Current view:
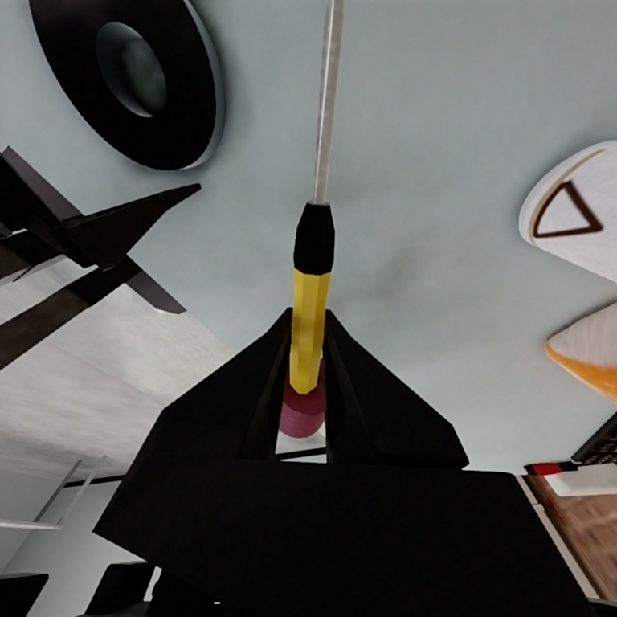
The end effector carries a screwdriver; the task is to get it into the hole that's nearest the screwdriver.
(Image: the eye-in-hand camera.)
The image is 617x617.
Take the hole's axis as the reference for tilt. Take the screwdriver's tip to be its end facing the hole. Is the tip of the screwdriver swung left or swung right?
It's swung right.

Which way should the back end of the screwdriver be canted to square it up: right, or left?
It should be canted right.

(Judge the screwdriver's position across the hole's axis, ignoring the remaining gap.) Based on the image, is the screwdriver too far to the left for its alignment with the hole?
Yes

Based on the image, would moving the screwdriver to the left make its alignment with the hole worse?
Yes

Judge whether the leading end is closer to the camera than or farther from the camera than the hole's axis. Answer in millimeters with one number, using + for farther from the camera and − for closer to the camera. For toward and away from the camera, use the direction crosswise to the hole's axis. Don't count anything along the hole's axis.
-8

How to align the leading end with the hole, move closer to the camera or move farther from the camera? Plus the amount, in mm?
farther, 8 mm
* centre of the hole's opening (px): (308, 380)
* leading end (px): (303, 386)
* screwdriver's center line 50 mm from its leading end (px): (306, 339)
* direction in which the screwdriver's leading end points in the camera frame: [-0.06, 0.78, 0.62]
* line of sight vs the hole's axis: 33°
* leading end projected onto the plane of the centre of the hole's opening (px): (302, 387)
